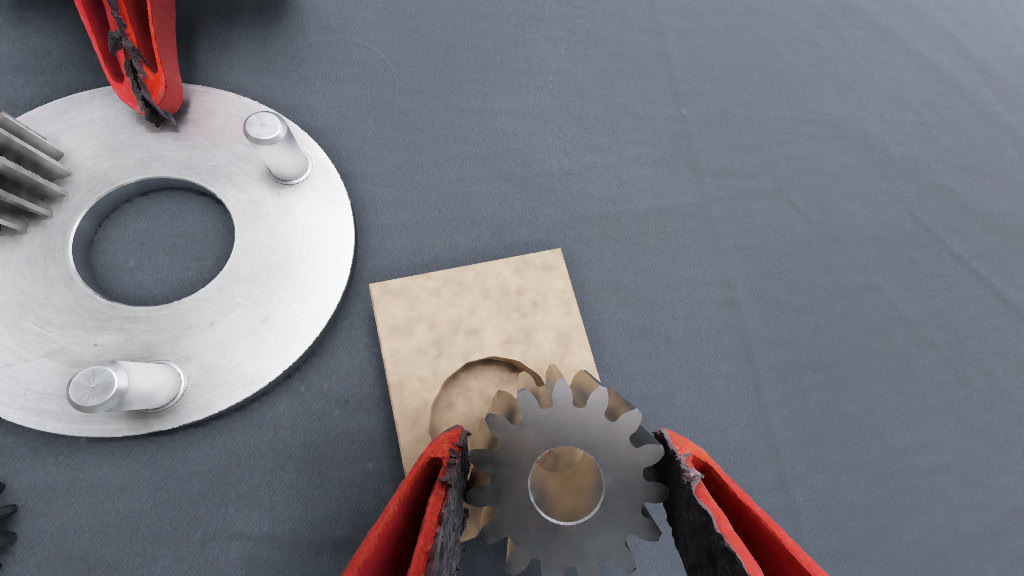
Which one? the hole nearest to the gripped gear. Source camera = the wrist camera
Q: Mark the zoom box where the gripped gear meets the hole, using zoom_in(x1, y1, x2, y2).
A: zoom_in(380, 276, 680, 576)
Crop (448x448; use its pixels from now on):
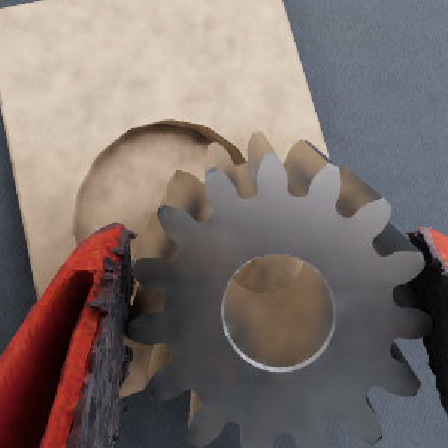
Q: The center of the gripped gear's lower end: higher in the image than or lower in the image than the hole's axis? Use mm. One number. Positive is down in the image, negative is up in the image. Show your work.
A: Leading end at (263, 249), hole at (172, 218)
Gap along the axis ≈ 26.6 mm
Pushed straight in, it lands at (225, 232)
Its miss has a component of 14.5 px down in the image
Scale that way ≈ 4.7 px/mm
Offset = 14.5 / 4.7 = 3.1 mm
Answer: 3.1
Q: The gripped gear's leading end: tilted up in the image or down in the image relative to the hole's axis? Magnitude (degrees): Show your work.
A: Leading end at (263, 249)
20 mm back along its center line: (274, 295)
If it were straight, that would be at (306, 270)
The difference has a component of 25.5 px down in the image
At about 7.4 px/mm, that's 25.5 / 7.4 = 3.4 mm
Its rear end leans asin(3.4 / 20) = 10° that way, so its leading end points up in the image
Answer: Up, 10°
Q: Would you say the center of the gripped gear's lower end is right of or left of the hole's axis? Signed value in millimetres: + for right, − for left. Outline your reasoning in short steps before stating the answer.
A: Leading end at (263, 249), hole at (172, 218)
Gap along the axis ≈ 26.6 mm
Pushed straight in, it lands at (225, 232)
Its miss has a component of 53.6 px right
Scale that way ≈ 4.33 px/mm
Offset = 53.6 / 4.33 = 12.4 mm
Answer: 12.4
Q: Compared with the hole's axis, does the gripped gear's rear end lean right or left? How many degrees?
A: Left, 14°
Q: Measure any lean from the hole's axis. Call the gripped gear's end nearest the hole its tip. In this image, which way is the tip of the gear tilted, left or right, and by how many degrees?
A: Right, 14 degrees
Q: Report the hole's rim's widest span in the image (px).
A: 207 px
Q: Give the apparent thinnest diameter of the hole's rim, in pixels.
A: 190 px
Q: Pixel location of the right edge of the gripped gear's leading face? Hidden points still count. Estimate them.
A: (381, 255)
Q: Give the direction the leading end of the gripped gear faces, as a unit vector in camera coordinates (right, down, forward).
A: [0.03, 0.08, 1.00]
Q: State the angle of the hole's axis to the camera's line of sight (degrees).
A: 11°
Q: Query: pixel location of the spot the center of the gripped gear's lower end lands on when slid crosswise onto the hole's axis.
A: (196, 233)
